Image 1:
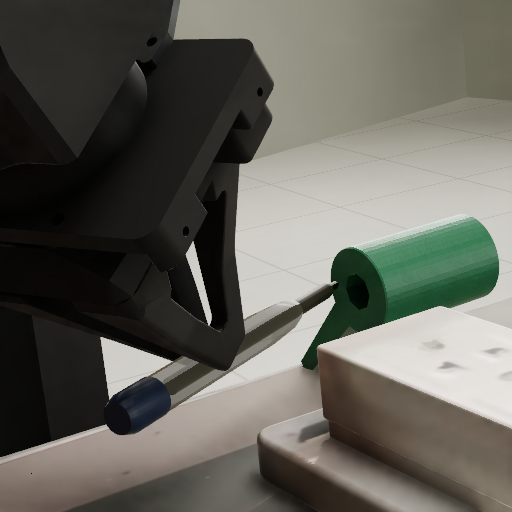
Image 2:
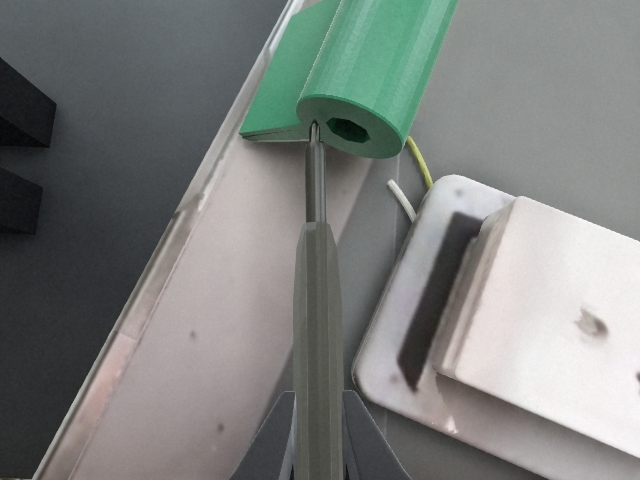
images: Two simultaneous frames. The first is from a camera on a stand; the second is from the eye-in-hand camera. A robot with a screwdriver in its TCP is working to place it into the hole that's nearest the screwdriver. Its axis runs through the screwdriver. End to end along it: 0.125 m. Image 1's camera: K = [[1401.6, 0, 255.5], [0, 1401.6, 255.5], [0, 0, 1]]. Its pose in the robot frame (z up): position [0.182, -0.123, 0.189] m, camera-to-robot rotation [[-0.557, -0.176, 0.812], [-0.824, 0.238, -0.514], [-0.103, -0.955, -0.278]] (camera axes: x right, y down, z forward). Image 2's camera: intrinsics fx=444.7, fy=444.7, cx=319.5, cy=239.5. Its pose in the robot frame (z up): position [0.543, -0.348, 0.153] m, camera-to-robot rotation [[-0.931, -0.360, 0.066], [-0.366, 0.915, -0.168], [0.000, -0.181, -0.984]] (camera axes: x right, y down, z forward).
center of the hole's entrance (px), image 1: (357, 291)
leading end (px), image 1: (339, 282)
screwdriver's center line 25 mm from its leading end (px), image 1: (302, 305)
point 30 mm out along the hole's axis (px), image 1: (287, 314)
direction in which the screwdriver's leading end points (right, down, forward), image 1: [0.55, -0.29, 0.78]
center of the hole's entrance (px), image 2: (348, 130)
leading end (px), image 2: (314, 117)
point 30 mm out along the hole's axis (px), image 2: (307, 230)
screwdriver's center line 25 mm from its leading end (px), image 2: (315, 206)
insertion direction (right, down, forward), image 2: [0.37, -0.92, 0.17]
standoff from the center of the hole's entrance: 0.4 mm
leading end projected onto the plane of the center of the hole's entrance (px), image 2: (315, 116)
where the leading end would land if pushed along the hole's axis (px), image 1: (340, 282)

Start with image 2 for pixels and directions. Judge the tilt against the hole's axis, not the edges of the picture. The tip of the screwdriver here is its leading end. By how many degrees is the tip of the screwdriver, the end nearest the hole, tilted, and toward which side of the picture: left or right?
22.2° to the left

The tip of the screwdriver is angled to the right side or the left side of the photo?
It is angled to the left side.

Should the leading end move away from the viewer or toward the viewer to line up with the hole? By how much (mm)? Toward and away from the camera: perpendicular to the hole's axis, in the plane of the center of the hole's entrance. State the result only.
away, 0.1 mm

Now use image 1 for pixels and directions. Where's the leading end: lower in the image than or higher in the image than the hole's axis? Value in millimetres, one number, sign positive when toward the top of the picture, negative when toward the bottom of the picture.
5.1

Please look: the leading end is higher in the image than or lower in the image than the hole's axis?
higher
